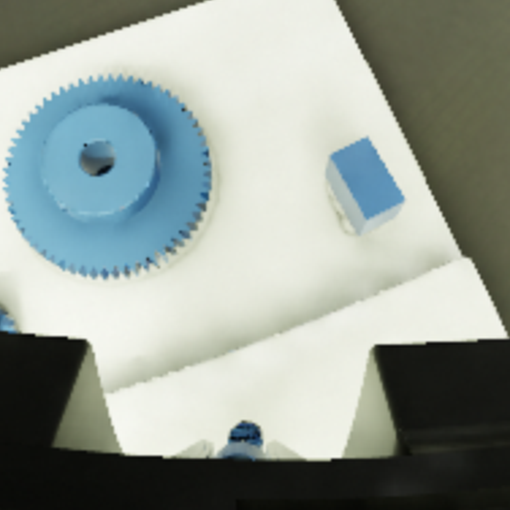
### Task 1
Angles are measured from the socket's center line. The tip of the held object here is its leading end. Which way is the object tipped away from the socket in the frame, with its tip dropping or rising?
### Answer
rising
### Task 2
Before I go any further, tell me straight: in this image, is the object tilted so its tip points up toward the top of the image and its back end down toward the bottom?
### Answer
Yes
